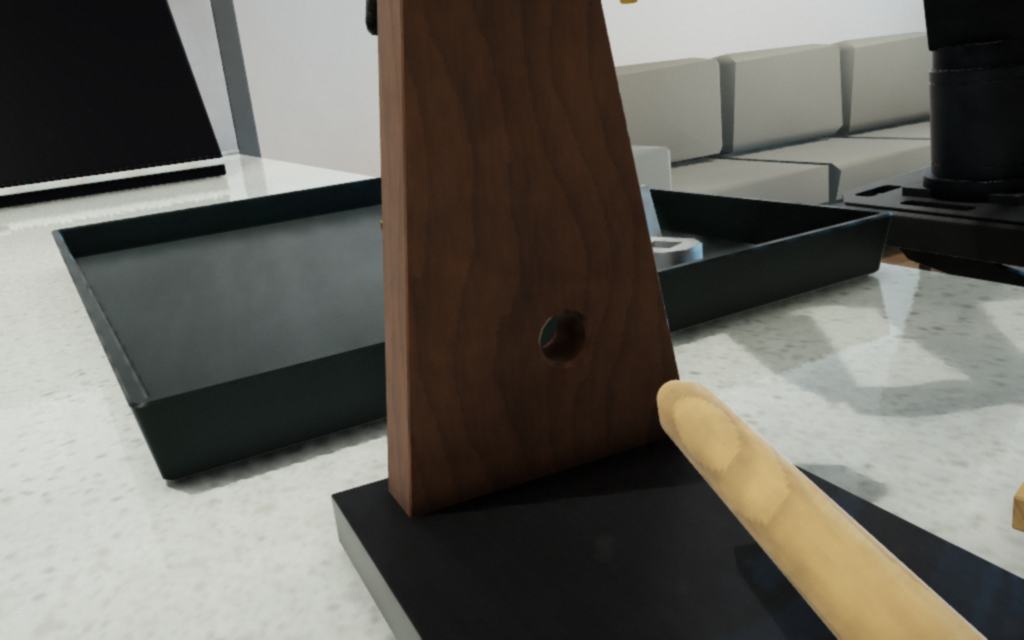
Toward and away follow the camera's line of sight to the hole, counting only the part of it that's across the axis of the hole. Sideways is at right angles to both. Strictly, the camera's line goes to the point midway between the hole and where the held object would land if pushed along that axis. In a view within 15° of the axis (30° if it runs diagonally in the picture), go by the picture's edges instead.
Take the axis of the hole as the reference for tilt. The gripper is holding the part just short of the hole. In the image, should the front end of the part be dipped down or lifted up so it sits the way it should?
down

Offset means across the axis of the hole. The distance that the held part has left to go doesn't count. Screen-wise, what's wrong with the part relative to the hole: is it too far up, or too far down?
It's too far down on the screen.

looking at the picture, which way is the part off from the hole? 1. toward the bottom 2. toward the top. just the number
1

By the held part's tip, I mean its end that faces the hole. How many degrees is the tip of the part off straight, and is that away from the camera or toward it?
15°, away from the camera

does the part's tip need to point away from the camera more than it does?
no

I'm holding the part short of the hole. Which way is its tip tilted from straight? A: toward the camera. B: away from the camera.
B
